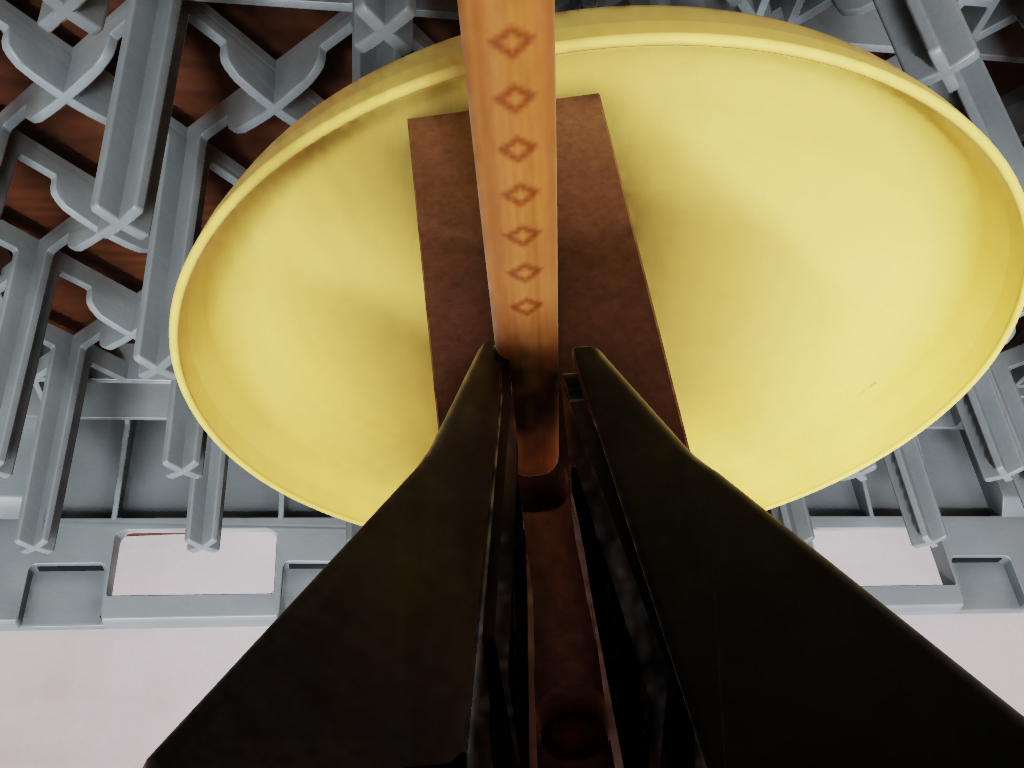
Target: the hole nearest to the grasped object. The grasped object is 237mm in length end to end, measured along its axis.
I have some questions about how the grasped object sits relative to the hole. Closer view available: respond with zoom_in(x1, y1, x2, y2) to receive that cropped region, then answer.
zoom_in(420, 360, 630, 570)
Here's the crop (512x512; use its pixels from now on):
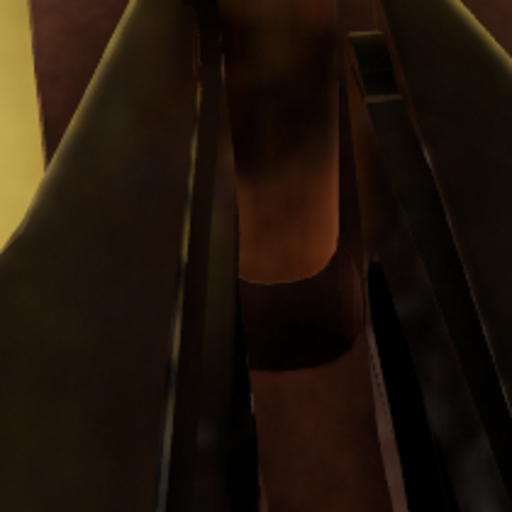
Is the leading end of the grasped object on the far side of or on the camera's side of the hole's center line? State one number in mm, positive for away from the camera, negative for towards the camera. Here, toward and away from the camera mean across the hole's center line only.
2
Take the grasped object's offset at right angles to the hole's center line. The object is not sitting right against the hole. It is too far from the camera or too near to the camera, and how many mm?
Too far from the camera, by 2 mm.
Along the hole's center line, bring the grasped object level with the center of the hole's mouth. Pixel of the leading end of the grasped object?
x=278, y=262
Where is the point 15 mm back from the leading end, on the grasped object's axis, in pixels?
x=268, y=100
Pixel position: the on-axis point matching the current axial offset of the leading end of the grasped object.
x=282, y=275
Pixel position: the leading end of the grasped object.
x=276, y=237
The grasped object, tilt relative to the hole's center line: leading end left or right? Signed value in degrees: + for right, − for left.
-1
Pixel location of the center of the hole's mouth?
x=284, y=300
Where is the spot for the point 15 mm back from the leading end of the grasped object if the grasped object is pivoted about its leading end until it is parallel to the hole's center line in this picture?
x=263, y=100
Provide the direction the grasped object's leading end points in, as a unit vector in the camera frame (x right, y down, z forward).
[0.05, 0.54, 0.84]
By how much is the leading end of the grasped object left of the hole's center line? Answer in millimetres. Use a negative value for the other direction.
0
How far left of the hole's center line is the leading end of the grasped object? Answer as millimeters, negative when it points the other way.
0
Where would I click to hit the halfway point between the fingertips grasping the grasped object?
x=268, y=67
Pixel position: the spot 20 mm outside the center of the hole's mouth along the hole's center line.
x=268, y=122
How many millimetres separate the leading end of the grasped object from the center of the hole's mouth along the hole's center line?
3 mm
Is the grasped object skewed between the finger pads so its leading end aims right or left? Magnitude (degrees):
0°
